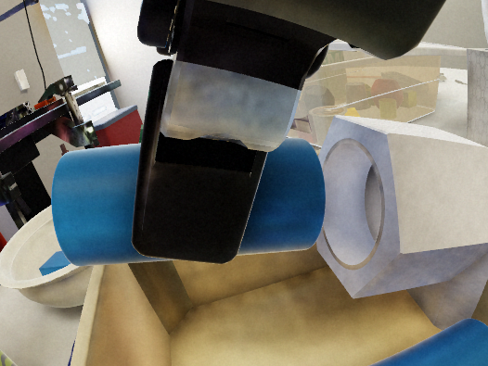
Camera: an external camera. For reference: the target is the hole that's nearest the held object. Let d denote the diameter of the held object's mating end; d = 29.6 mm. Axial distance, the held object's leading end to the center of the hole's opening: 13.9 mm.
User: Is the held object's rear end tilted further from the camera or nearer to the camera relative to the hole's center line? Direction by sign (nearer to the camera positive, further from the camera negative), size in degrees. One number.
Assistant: -0.7
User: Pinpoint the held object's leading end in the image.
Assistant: [303, 193]
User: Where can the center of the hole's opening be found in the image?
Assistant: [346, 204]
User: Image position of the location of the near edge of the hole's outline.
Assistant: [381, 204]
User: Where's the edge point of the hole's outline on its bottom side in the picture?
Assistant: [346, 264]
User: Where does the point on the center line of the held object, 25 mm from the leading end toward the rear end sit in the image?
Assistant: [208, 198]
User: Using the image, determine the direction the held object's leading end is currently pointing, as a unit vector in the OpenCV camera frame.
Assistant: [0.99, -0.07, 0.08]
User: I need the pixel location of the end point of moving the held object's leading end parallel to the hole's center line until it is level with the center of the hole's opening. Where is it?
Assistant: [348, 192]
